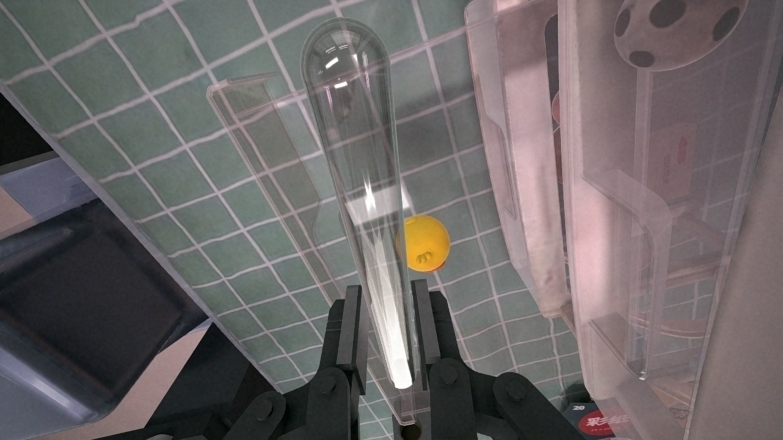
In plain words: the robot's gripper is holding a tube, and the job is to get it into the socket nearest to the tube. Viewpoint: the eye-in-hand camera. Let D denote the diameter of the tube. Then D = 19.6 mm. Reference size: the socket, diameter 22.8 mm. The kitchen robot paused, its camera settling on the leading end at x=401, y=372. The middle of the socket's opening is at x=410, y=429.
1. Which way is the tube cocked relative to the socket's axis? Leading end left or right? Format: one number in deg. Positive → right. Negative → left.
0
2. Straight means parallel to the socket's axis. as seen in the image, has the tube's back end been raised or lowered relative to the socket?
it's been lowered.
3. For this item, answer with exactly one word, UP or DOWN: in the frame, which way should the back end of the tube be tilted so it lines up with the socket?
UP
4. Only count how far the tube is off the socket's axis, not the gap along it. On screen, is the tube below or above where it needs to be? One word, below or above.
below
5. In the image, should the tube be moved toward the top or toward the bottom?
Top
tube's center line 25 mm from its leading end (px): x=399, y=358
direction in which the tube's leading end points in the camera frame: [0.09, 0.70, 0.71]
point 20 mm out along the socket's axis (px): x=409, y=424
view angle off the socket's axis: 13°
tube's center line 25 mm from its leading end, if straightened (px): x=399, y=356
